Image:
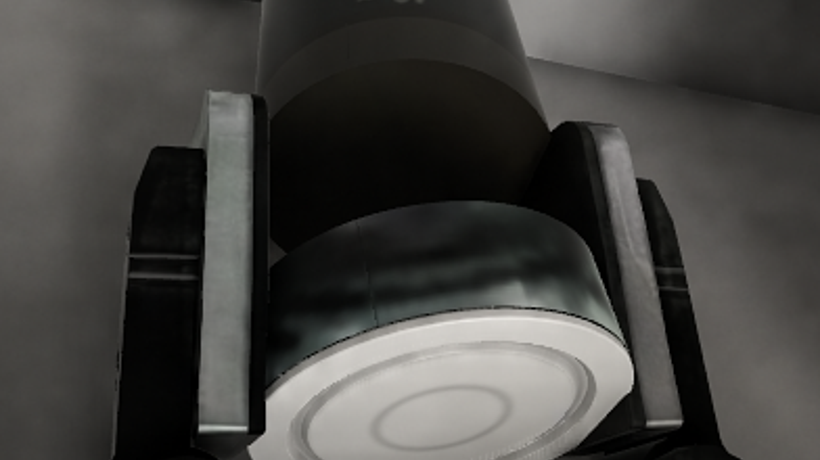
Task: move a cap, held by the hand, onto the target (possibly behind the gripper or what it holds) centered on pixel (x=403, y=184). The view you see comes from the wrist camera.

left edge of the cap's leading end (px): (241, 344)
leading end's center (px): (419, 312)
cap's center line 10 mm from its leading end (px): (436, 395)

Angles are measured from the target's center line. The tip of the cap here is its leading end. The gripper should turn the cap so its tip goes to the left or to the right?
So the tip goes to the right.

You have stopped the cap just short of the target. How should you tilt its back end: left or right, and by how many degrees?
Left, 5°
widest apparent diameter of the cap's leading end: 361 px
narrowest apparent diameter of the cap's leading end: 185 px
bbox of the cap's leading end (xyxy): [238, 201, 595, 397]

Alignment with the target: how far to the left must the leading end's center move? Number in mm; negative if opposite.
0.2

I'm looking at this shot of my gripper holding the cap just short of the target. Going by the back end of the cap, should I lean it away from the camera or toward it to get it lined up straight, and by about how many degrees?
Toward the camera, 9°
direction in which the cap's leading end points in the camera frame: [-0.14, -0.72, 0.68]
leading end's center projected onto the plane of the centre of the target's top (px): (404, 183)
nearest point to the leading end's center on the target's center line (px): (416, 313)

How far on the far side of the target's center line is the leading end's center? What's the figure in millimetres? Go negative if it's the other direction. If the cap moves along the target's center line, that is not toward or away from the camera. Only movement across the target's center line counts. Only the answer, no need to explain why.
-0.2
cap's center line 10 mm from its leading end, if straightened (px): (427, 388)
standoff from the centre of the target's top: 21.1 mm
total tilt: 10°
